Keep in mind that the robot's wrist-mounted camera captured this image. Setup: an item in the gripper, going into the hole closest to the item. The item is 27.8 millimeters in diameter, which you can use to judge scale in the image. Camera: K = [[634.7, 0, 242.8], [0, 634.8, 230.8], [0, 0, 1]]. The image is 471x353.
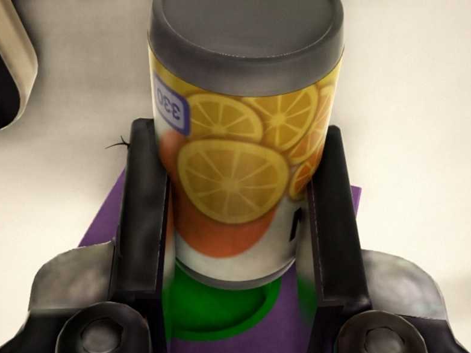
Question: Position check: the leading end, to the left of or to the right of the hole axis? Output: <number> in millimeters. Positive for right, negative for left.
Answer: +6
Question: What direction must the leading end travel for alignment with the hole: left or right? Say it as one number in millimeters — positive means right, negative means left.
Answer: -6
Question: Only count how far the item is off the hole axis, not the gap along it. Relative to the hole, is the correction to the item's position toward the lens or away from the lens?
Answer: Toward the lens
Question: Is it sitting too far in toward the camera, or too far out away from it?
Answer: Too far out away from it
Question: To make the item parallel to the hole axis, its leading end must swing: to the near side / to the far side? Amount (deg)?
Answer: 4° to the near side
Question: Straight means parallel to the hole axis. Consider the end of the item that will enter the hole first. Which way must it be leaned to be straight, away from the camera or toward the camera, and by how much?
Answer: Toward the camera, 4°
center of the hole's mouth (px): (201, 272)
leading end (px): (233, 233)
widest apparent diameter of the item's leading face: 136 px
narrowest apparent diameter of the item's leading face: 107 px
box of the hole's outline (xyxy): [130, 221, 271, 332]
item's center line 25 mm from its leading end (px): (239, 141)
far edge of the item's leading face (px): (236, 183)
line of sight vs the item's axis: 38°
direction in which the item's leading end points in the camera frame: [-0.05, 0.62, 0.78]
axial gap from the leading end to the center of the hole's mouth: 8 mm
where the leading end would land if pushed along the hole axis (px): (231, 260)
